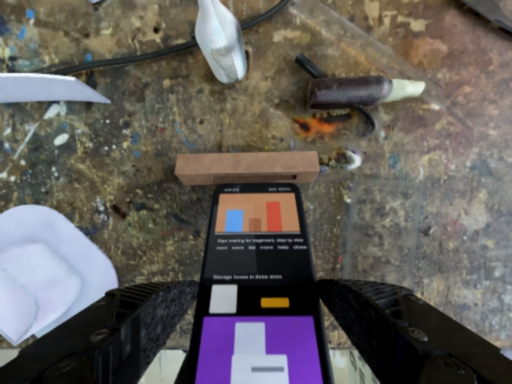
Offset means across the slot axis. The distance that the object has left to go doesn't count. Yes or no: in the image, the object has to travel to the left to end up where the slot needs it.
Yes
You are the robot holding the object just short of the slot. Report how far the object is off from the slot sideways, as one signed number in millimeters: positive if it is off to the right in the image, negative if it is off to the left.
+3 mm
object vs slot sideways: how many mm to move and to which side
3 mm, left
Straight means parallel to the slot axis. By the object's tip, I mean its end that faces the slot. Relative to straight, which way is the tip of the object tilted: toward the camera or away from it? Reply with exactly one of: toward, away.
away
